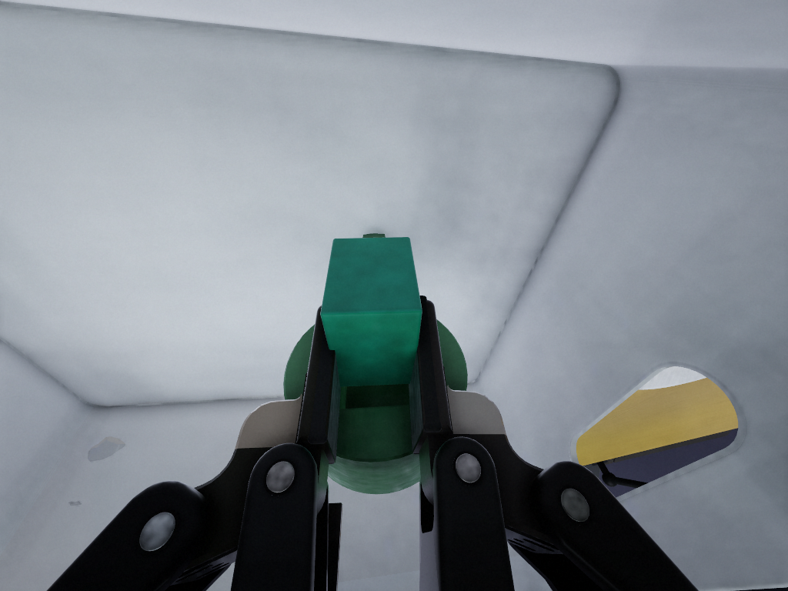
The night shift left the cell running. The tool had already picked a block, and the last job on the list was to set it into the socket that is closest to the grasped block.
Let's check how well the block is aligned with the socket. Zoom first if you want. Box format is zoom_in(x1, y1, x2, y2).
zoom_in(250, 210, 480, 440)
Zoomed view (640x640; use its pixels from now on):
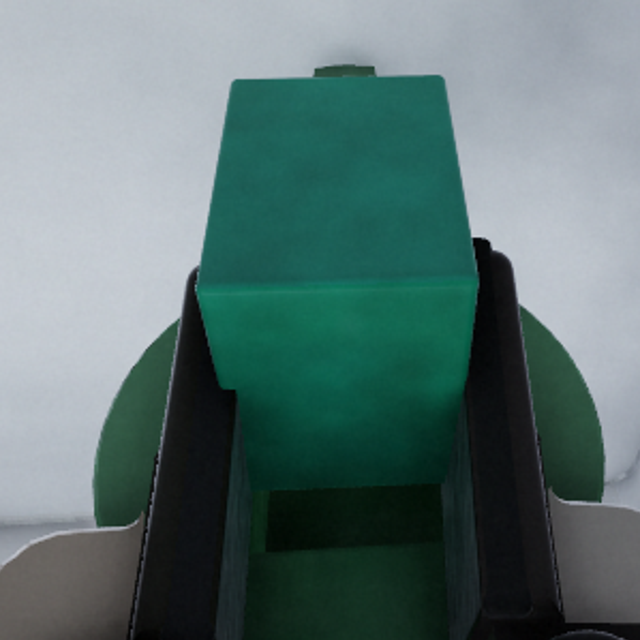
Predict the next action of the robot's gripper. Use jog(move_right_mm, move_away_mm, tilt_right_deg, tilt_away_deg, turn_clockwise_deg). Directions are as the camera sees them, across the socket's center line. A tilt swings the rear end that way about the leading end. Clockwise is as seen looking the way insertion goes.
jog(-0.2, -0.8, -1, 2, 0)
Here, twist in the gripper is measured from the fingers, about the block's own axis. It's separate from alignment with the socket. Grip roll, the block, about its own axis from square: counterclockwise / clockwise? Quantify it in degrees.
1° counterclockwise
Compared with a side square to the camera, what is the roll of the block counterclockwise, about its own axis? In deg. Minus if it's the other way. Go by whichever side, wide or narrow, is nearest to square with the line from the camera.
-2
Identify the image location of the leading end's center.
(349, 374)
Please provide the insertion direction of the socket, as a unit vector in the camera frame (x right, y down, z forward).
[0.00, 0.73, 0.68]
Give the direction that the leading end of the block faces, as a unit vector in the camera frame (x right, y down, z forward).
[-0.01, 0.72, 0.70]
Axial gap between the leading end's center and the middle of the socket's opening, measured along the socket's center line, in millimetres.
9.1 mm
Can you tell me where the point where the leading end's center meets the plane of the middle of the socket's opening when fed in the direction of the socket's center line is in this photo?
(352, 418)
